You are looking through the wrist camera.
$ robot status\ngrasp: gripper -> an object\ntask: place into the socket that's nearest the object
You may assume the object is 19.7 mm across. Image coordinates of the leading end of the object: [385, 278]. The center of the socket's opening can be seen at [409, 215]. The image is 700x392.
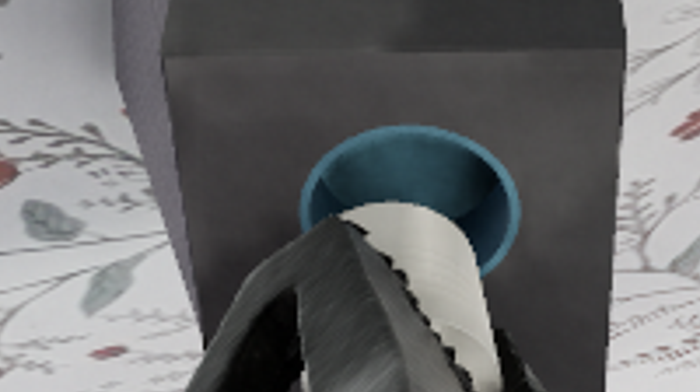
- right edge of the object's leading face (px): [476, 274]
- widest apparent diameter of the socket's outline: 201 px
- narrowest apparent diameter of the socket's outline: 156 px
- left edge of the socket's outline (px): [308, 212]
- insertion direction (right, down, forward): [0.02, -0.68, 0.73]
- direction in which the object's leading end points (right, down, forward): [-0.09, -0.61, 0.79]
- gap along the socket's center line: 16.8 mm
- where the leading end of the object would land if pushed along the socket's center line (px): [389, 182]

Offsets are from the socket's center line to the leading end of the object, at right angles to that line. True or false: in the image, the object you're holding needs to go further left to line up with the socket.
False

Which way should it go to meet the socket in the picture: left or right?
Right

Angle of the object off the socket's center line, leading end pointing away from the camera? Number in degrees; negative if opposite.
5

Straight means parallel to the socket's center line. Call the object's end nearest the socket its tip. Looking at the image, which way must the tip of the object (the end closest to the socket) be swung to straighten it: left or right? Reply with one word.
right

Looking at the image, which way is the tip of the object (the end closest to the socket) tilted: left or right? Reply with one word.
left

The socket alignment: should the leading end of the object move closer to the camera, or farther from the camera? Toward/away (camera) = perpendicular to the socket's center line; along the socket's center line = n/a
farther

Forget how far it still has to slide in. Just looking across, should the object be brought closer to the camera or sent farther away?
farther away
